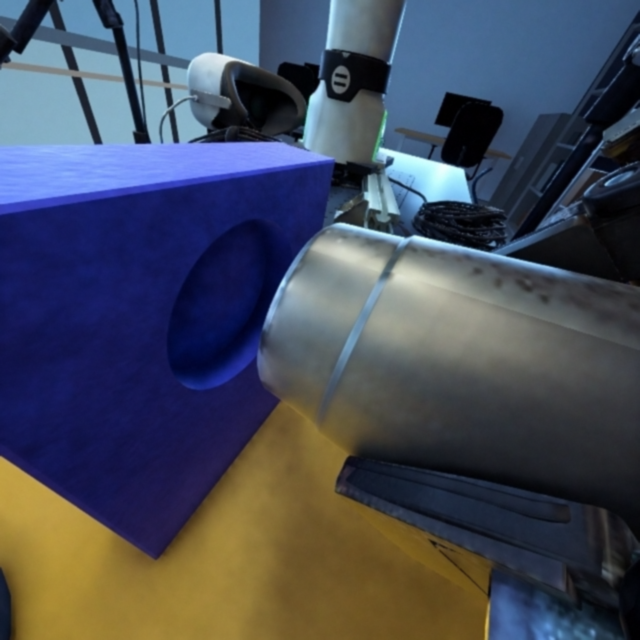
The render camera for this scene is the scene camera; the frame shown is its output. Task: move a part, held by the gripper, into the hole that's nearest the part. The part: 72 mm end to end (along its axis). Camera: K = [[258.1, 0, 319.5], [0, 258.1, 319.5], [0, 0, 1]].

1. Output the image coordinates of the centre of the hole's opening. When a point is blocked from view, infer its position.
(245, 310)

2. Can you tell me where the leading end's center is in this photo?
(306, 308)

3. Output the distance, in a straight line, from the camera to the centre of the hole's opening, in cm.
8.0 cm

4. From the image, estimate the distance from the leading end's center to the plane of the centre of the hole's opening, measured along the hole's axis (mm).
16.5

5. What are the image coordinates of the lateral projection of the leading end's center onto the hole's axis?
(292, 334)

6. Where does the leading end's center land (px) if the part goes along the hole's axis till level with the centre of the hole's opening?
(259, 286)

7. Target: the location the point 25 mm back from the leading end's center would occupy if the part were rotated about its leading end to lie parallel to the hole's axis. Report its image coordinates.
(387, 348)

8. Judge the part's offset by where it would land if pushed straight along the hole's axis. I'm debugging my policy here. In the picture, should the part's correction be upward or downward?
Downward

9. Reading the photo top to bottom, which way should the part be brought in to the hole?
Toward the bottom

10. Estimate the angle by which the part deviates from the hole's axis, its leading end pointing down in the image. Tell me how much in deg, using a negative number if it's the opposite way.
0

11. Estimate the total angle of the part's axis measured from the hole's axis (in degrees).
1
